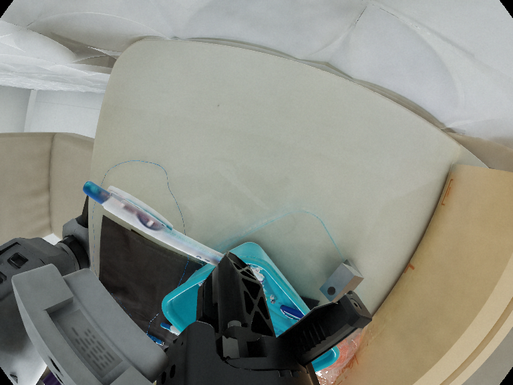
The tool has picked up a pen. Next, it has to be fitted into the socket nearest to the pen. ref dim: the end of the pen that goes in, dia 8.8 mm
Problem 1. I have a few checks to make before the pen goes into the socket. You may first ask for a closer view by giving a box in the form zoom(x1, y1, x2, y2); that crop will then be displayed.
zoom(210, 180, 350, 320)
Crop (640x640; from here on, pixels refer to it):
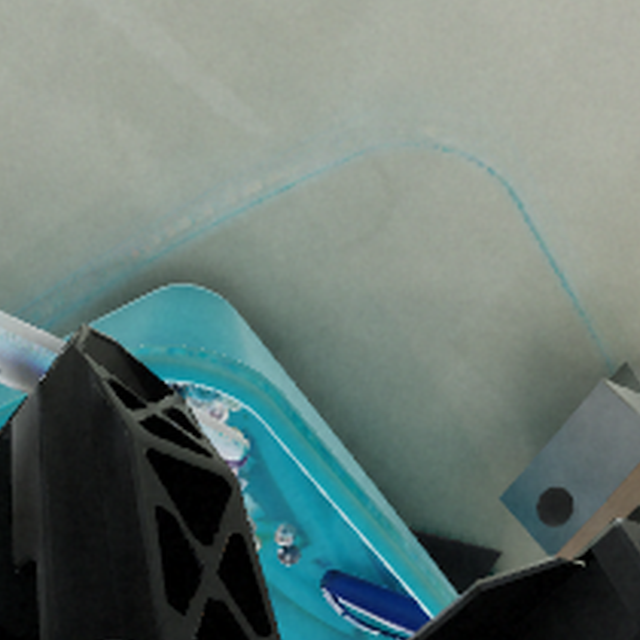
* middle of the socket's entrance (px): (555, 506)
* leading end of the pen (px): (244, 450)
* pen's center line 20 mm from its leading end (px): (147, 411)
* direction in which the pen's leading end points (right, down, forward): [0.78, 0.50, 0.37]
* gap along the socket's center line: 100 mm
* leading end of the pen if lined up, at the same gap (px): (280, 460)
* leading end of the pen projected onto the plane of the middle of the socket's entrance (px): (525, 501)
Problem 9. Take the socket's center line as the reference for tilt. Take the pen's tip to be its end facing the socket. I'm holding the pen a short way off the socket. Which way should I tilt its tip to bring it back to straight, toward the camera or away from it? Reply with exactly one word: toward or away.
away
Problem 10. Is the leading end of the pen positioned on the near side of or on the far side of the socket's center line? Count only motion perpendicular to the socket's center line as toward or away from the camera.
far side
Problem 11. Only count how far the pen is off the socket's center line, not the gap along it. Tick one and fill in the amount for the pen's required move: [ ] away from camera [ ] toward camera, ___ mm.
Toward camera, 8 mm
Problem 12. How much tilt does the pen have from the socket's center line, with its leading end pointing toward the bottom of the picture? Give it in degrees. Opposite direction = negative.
+7.7
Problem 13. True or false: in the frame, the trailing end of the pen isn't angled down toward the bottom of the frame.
True
